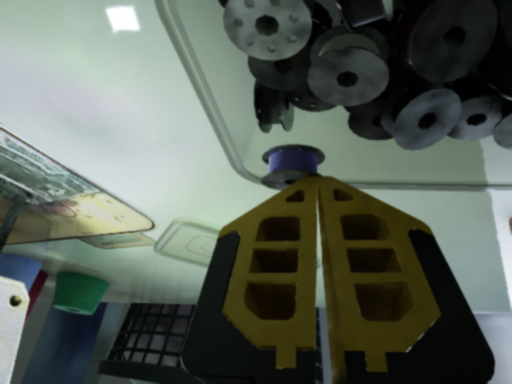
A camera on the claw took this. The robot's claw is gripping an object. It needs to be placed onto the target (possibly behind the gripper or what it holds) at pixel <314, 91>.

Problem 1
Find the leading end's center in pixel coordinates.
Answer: (293, 156)

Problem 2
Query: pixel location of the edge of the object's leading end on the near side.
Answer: (294, 144)

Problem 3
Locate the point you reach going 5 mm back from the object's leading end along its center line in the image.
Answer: (293, 171)

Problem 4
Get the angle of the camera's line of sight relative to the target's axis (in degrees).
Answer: 47°

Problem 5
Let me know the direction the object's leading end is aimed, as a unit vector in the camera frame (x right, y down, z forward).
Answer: [0.04, -0.96, 0.29]

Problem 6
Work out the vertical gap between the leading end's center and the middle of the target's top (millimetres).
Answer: 22.6 mm

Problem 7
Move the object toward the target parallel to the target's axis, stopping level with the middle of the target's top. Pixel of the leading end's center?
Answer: (299, 104)

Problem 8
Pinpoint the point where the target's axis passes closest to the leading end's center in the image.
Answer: (309, 146)

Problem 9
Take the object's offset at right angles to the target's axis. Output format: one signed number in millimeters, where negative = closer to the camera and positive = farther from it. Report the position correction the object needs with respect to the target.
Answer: -7.0

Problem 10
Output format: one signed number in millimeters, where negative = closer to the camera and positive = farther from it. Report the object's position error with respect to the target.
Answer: 7.0

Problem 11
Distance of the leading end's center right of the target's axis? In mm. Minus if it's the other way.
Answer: -4.9

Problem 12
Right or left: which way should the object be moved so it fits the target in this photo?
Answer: right

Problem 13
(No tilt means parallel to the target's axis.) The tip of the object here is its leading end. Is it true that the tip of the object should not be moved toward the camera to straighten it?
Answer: Yes

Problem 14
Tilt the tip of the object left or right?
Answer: Right
